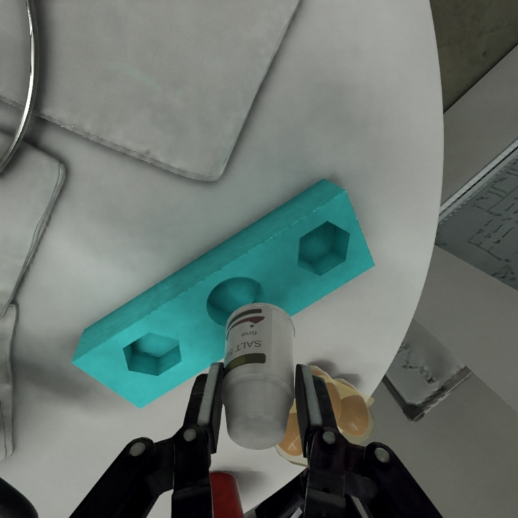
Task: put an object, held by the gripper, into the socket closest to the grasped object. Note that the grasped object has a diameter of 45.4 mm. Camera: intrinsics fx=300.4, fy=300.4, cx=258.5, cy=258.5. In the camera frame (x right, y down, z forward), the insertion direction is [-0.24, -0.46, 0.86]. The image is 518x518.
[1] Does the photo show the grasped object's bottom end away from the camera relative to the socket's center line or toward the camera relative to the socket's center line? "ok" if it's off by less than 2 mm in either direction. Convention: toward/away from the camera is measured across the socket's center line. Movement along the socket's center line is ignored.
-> ok

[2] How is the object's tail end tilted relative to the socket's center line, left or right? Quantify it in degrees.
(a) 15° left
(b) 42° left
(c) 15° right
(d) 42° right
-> a

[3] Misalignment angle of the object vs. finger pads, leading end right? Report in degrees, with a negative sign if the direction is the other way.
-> 0
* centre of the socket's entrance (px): [237, 303]
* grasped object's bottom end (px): [260, 329]
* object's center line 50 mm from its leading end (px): [259, 397]
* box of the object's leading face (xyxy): [226, 302, 294, 354]
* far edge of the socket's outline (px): [245, 325]
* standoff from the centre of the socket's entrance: 36.4 mm
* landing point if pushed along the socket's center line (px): [248, 298]
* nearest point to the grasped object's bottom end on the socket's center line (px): [247, 335]
